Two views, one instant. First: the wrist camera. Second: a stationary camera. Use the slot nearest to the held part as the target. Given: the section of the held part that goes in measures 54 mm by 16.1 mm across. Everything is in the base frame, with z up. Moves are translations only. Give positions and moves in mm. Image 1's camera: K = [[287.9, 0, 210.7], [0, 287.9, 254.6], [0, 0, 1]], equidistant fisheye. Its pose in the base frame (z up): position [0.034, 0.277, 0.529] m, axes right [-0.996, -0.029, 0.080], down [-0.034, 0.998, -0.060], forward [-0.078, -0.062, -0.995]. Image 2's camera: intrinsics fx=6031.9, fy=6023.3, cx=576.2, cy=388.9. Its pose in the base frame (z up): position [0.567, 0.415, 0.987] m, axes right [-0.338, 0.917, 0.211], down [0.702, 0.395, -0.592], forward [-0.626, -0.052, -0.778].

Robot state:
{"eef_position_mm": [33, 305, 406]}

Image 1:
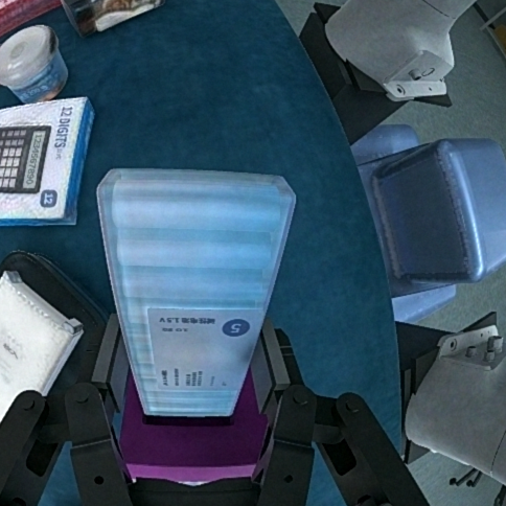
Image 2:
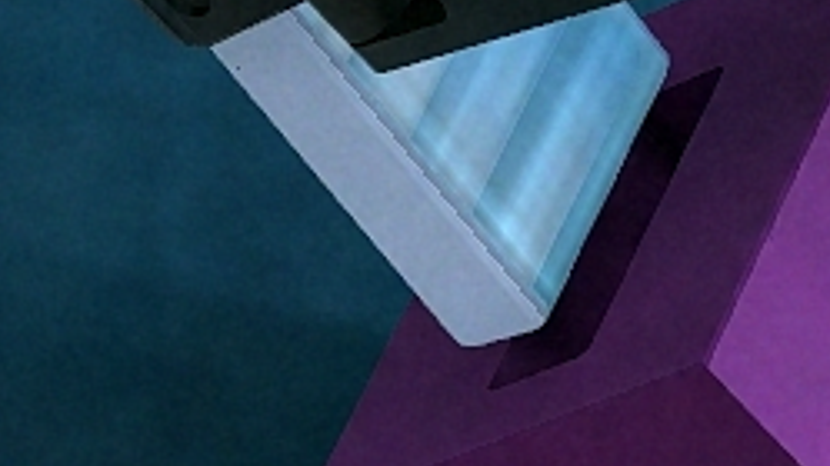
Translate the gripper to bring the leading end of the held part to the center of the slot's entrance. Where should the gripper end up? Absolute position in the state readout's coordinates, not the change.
[33, 310, 405]

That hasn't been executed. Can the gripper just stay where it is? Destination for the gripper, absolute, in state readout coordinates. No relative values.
[33, 305, 406]
